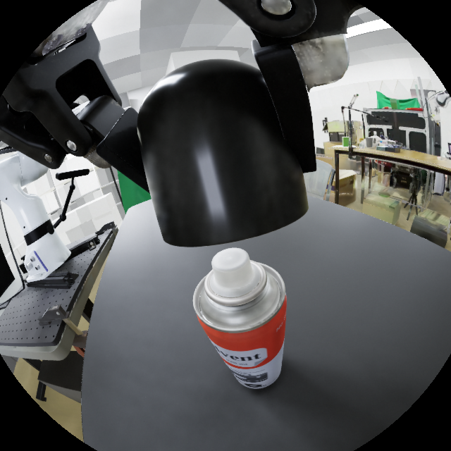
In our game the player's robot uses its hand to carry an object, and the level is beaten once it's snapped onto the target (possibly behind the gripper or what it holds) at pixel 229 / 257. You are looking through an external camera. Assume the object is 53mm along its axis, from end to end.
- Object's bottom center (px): (234, 216)
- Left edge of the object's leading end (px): (166, 232)
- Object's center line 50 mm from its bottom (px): (203, 87)
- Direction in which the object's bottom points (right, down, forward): [0.23, 0.94, 0.25]
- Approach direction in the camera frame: [0.21, 0.88, 0.43]

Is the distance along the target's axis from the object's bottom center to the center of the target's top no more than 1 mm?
No
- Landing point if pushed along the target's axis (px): (244, 266)

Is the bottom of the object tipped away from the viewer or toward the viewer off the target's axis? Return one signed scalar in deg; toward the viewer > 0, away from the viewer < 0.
+11

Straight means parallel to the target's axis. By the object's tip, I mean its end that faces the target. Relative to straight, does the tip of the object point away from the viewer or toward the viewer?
toward

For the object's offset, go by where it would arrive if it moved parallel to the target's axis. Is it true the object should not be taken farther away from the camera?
No

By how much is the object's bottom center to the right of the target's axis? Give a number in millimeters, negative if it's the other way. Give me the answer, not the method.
+5.5
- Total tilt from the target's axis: 11 deg
